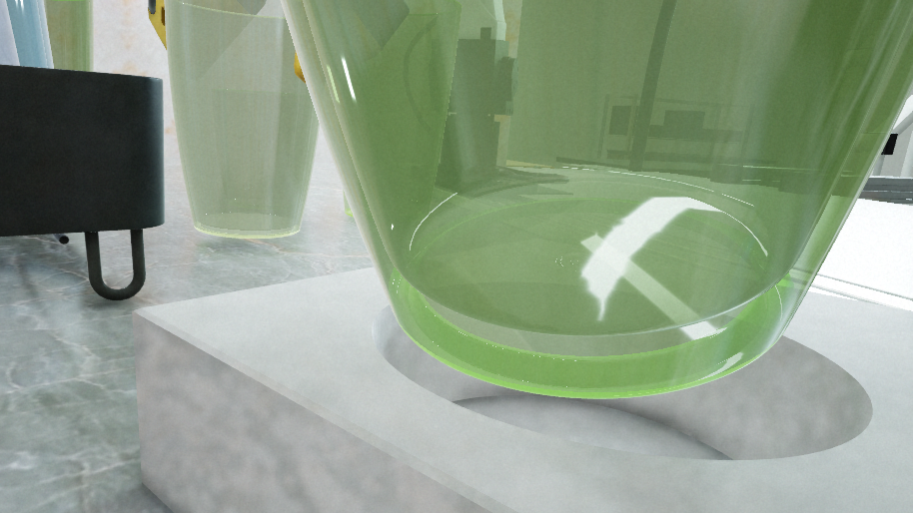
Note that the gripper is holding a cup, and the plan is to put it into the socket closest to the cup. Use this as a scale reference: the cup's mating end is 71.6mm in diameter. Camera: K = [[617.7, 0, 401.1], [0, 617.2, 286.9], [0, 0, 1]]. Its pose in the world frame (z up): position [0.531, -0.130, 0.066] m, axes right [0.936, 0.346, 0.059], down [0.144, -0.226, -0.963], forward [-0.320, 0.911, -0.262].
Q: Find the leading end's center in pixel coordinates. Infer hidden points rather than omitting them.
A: [575, 281]

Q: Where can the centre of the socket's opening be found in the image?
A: [596, 340]

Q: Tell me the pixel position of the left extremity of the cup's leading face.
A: [400, 272]

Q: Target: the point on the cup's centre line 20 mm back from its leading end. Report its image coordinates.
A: [577, 164]

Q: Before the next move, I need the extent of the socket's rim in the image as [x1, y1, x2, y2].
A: [371, 282, 871, 460]

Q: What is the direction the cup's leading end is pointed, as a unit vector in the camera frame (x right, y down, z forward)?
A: [0.12, 0.86, 0.49]

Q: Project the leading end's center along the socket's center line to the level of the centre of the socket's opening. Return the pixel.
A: [568, 333]

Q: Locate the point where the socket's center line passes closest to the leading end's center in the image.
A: [604, 287]

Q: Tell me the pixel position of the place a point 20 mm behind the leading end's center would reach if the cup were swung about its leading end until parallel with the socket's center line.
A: [592, 157]

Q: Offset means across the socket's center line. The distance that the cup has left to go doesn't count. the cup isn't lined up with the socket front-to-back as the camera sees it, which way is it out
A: back, away from the camera

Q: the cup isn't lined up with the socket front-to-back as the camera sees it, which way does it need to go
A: forward, toward the camera

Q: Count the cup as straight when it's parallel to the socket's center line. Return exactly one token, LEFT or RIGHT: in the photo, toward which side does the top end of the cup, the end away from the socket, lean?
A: LEFT

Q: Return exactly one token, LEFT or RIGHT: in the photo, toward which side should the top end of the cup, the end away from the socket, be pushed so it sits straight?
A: RIGHT

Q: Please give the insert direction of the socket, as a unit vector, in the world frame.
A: [0.00, 0.00, -1.00]

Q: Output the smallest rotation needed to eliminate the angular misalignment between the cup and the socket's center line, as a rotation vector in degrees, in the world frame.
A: [-17, 5, 0]

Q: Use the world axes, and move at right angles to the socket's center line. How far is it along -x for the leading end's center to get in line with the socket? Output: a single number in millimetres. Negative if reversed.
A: -5

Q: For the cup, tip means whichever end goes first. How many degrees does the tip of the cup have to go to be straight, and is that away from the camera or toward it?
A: 17.0°, toward the camera
